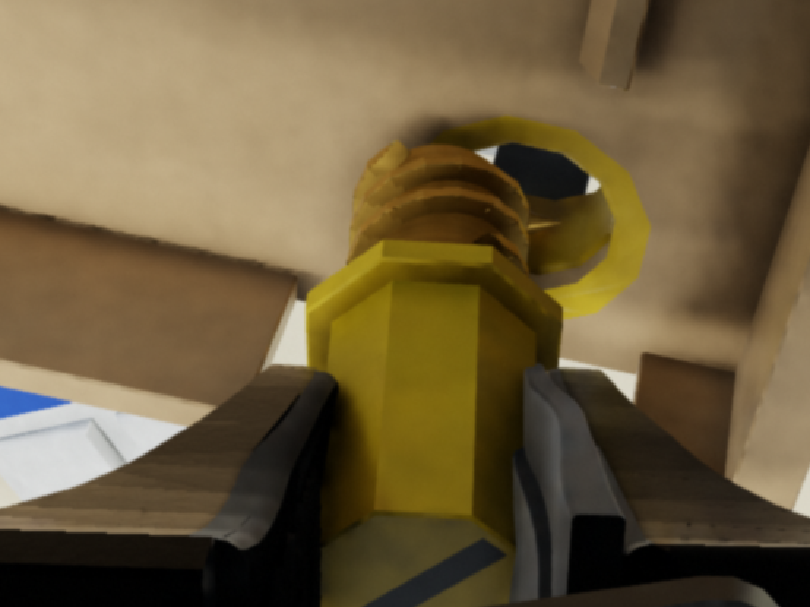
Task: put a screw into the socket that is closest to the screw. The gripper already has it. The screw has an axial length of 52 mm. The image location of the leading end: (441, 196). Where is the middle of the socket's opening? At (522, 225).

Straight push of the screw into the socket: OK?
Not yet. Tilt the screw's rear end 9° left, pivoting on its leading end. Shift the screw 9.0 mm right and 3.4 mm to the far side. Then slide it straight in.
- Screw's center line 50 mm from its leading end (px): (421, 568)
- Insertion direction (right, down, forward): [0.14, -0.71, 0.69]
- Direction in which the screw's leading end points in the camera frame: [-0.02, -0.74, 0.67]
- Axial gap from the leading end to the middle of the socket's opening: 3.7 mm
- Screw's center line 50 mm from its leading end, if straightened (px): (329, 549)
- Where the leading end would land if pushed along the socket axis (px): (448, 176)
